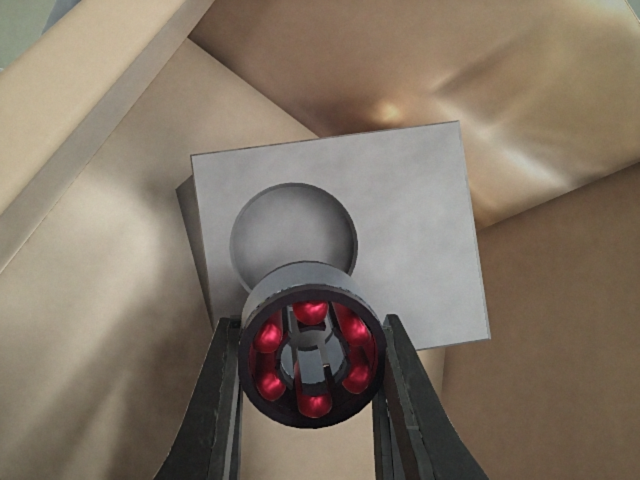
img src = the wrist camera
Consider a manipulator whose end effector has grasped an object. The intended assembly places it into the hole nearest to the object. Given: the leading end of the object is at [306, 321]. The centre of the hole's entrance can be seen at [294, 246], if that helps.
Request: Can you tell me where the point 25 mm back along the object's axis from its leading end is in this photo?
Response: [314, 363]
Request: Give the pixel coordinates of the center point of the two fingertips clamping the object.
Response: [309, 329]
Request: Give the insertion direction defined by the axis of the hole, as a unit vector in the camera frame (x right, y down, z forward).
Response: [-0.06, 0.02, 1.00]
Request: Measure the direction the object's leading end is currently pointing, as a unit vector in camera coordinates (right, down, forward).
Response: [-0.10, -0.23, 0.97]
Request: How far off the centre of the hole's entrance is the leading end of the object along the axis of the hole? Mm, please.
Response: Can't tell exactly from nearly end-on: about 7 to 23 mm. A look from the side would help.
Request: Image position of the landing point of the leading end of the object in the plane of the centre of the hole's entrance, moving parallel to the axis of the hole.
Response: [304, 313]
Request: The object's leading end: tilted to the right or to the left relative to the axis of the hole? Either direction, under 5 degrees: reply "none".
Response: none
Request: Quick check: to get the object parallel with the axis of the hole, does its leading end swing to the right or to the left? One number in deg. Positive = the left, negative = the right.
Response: -2.6
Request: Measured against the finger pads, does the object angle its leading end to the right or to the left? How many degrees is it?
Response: Left, 1.4 degrees
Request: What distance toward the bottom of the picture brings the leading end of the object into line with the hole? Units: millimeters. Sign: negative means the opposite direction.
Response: -20.7
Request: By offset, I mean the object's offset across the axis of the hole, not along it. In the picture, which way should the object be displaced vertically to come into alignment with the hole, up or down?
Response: Up
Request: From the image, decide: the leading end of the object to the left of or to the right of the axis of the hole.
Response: Right
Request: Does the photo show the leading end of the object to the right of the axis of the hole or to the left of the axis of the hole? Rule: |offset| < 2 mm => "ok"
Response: Right
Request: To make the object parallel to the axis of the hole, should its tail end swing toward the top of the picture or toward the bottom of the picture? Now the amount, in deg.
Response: Up, 14.0 degrees
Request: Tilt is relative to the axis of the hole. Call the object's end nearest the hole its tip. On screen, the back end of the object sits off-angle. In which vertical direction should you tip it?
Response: Up
